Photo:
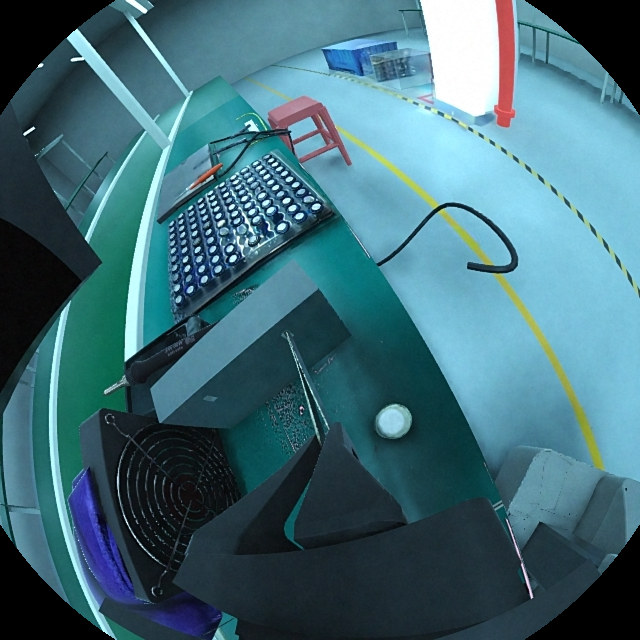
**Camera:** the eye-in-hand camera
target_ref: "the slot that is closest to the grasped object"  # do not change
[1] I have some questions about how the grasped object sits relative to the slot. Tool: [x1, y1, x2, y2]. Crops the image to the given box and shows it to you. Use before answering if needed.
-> [240, 290, 340, 390]
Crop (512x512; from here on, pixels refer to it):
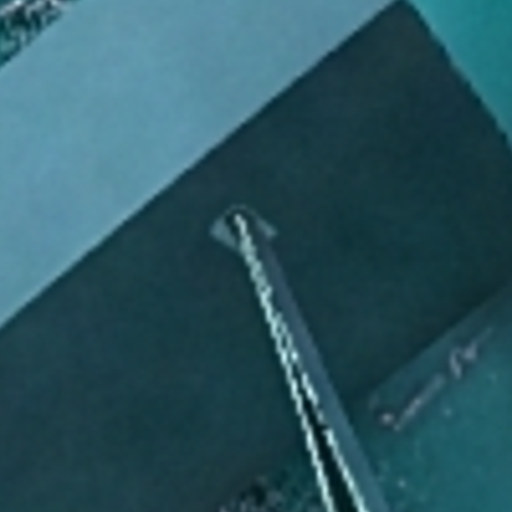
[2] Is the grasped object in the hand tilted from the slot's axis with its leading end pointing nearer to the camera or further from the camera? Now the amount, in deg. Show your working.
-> If it were straight, the grasped object would be seen about 59° from end-on
It's seen about 62° from end-on
Its rear end leans 62 - 59 = 3° further from the camera, so its leading end points nearer to the camera
So: 3 degrees nearer
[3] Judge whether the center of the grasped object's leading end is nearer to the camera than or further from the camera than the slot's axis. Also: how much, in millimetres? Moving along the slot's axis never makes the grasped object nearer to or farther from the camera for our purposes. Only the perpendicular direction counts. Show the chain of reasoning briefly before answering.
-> Leading end at [248, 225], slot at [242, 231]
Gap along the axis ≈ 4.9 mm
Pushed straight in, it lands at [227, 193]
Its miss has a component of 39.5 px nearer to the camera
Scale that way ≈ 4.69 px/mm
Offset = 39.5 / 4.69 = 8.4 mm
So: 8.4 mm nearer
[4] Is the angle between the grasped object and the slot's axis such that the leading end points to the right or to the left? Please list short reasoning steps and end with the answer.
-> Leading end at [248, 225]
30 mm back along its center line: [343, 477]
If it were straight, that would be at [396, 444]
The difference has a component of 62.3 px to the left
At about 10.18 px/mm, that's 62.3 / 10.18 = 6.1 mm
Its rear end leans asin(6.1 / 30) = 12° that way, so its leading end points to the right
So: right
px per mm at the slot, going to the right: 8.7
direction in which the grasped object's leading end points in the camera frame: [-0.36, -0.80, 0.47]
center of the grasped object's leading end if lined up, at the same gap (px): [263, 261]
